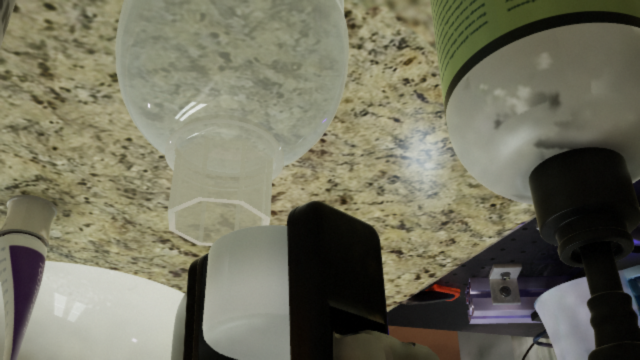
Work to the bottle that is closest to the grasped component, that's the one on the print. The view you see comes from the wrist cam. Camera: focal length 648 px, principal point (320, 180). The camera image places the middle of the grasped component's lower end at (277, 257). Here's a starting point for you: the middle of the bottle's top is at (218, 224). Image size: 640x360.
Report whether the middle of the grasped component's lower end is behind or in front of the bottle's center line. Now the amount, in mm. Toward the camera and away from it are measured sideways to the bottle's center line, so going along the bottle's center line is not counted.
2 mm in front

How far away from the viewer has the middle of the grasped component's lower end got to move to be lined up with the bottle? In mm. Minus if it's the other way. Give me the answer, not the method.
2

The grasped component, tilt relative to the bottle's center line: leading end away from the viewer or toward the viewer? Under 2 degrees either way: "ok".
ok

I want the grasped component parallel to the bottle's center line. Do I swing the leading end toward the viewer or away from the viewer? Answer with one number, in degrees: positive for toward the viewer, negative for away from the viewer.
0
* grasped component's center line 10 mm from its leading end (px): (275, 301)
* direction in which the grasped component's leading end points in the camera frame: [0.00, -0.84, 0.55]
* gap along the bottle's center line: 9 mm
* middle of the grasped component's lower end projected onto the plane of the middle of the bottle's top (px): (278, 222)
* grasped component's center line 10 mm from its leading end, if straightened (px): (275, 301)
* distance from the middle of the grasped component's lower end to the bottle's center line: 13 mm
